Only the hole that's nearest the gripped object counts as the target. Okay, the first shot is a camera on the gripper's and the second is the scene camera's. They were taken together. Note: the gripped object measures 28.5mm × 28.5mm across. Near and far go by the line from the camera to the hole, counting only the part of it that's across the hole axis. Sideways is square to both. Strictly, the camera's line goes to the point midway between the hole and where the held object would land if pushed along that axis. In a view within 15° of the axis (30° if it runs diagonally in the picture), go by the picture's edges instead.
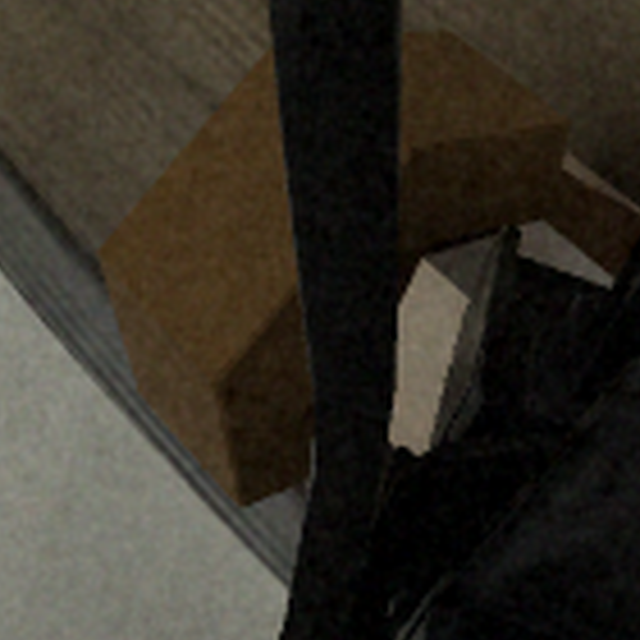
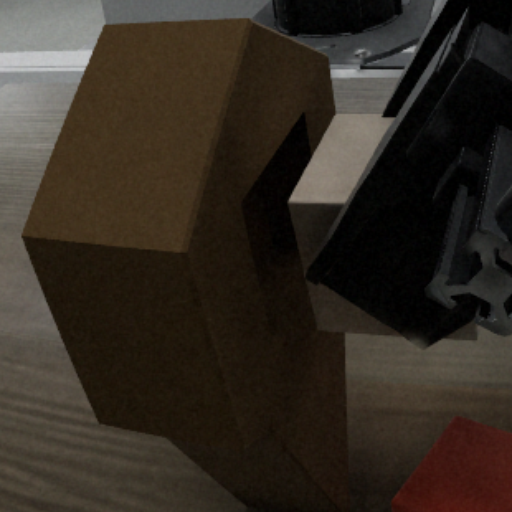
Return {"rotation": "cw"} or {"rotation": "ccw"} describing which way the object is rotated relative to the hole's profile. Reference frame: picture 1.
{"rotation": "ccw"}
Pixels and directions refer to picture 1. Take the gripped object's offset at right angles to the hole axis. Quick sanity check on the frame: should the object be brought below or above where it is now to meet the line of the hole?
Below
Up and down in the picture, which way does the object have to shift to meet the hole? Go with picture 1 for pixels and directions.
Down
